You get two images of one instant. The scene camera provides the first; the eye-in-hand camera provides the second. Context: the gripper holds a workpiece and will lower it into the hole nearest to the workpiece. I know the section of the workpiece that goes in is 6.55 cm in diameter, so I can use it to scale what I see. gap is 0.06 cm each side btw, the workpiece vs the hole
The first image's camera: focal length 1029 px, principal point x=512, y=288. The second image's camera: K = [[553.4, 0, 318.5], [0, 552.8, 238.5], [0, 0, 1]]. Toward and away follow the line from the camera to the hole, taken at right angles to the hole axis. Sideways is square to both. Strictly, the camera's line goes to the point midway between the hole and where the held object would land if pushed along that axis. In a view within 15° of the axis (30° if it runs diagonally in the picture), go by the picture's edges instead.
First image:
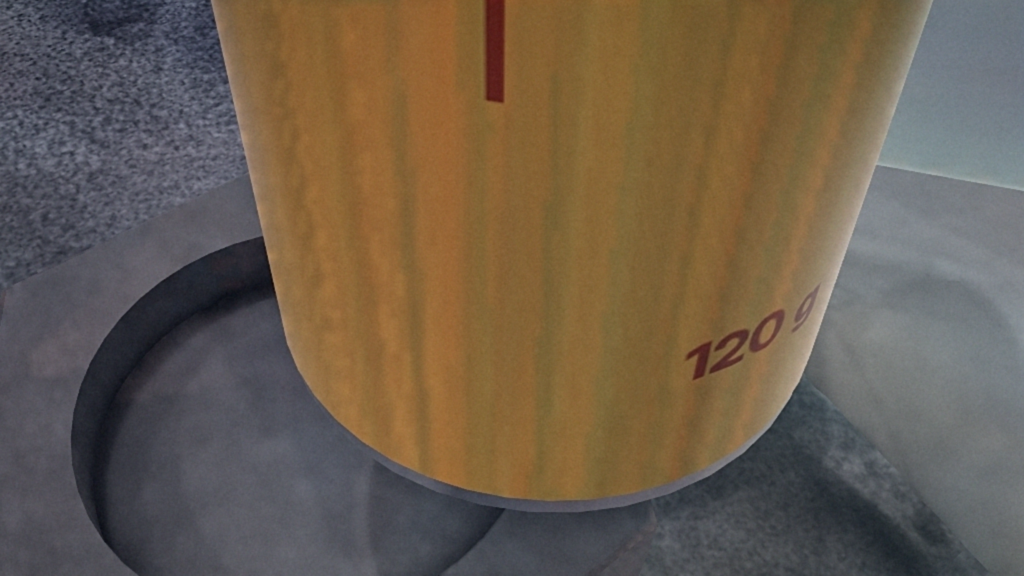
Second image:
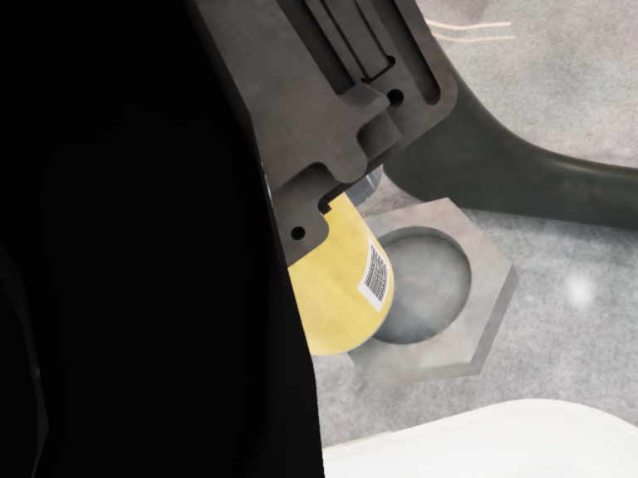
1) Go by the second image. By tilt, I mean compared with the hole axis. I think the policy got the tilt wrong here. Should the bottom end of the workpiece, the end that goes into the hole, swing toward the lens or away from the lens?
toward

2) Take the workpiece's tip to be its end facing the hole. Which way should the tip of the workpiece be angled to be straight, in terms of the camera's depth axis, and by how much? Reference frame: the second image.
Toward the camera, 6°

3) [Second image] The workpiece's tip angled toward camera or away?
away

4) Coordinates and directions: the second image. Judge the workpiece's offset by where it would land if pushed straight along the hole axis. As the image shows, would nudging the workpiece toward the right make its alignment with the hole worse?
No

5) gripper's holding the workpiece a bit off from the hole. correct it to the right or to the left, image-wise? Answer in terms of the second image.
to the right
